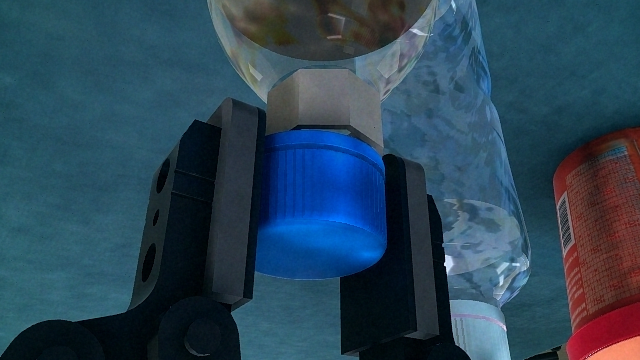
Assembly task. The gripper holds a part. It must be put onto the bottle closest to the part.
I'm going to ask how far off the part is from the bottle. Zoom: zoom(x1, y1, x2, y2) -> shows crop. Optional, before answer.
zoom(150, 50, 460, 360)
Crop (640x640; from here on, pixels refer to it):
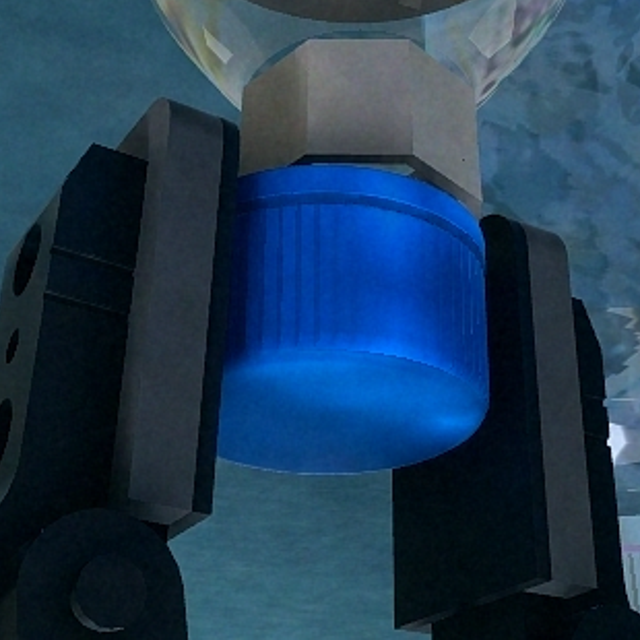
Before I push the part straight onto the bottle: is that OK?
Not yet. Tilt the part's back end 6° nearer to the camera, pivoting on its leading end. Shift the part 3.1 mm to the right. Then guide it straight on.
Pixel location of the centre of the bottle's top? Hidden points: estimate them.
(357, 231)
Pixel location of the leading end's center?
(325, 250)
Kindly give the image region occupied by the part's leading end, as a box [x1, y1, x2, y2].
[166, 162, 484, 320]
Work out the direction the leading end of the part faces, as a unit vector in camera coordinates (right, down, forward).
[0.00, -0.87, 0.49]
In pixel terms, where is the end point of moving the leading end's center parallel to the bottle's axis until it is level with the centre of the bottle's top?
(325, 229)
